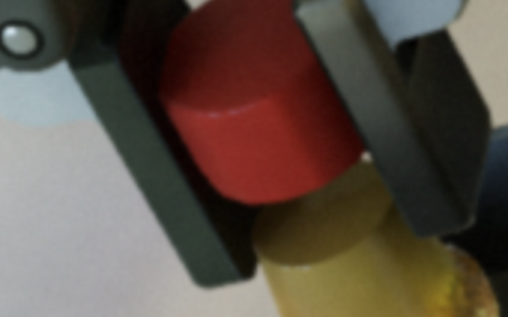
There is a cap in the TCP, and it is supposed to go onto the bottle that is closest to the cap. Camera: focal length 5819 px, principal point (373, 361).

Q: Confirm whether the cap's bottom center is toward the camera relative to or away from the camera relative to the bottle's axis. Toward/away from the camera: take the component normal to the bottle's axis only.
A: Away
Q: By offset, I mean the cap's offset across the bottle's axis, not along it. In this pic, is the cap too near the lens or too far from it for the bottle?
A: Too far
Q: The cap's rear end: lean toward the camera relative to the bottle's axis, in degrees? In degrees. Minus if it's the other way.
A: -1
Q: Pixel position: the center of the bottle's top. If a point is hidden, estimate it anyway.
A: (323, 212)
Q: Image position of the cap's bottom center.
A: (298, 132)
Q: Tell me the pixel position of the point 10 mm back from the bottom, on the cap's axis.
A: (263, 69)
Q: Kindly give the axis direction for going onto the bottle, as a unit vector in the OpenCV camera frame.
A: [0.38, 0.69, 0.61]
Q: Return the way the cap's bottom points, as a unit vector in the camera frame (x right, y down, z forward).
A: [0.39, 0.70, 0.60]
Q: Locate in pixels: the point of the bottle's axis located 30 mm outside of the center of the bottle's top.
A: (219, 23)
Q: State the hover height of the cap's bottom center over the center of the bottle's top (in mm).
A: 9.8 mm
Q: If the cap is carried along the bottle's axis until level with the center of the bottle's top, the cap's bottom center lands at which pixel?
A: (331, 192)
